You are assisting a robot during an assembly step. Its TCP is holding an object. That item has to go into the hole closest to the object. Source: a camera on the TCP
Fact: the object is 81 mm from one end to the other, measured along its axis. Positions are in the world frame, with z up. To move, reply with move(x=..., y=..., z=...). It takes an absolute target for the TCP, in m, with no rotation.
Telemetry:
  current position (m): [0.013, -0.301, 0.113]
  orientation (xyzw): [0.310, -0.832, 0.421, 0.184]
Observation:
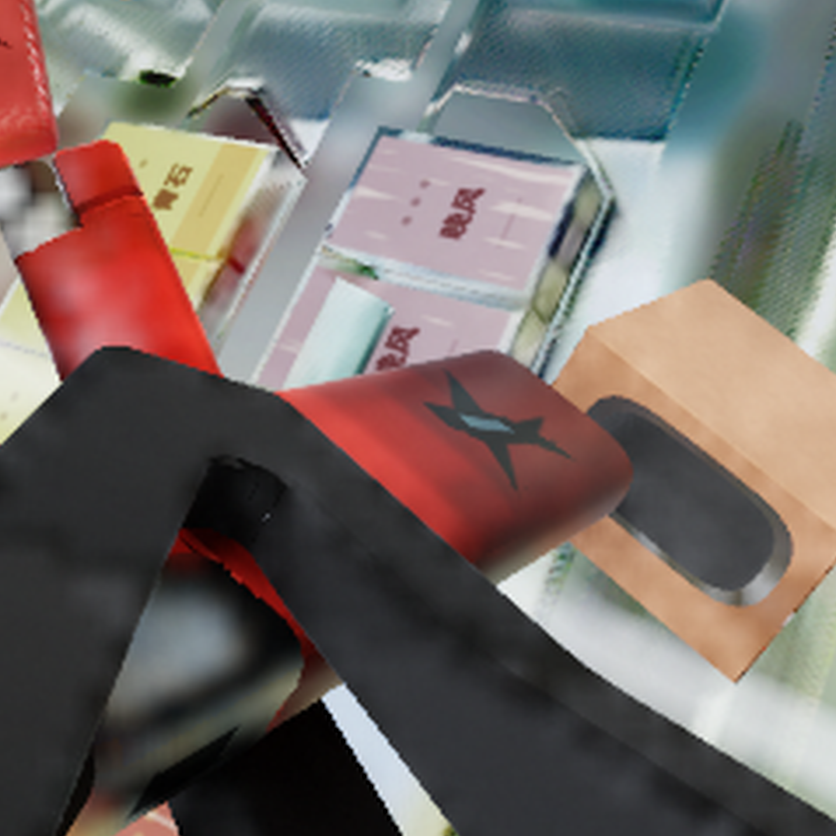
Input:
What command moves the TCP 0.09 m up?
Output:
move(x=0.013, y=-0.301, z=0.203)
